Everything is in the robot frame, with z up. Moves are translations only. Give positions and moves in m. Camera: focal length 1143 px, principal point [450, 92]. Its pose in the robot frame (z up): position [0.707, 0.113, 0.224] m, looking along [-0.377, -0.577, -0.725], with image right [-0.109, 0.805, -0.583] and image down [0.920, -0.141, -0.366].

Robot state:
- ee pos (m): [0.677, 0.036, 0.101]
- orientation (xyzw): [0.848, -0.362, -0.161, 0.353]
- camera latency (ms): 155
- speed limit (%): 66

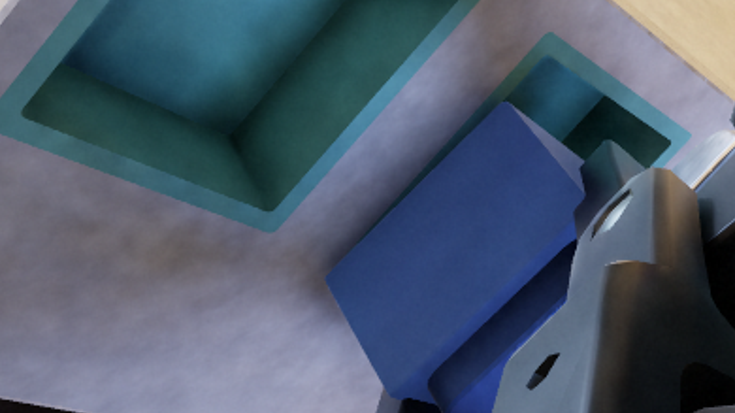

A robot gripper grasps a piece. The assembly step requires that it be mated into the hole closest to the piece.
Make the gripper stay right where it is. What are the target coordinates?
[0.677, 0.036, 0.101]
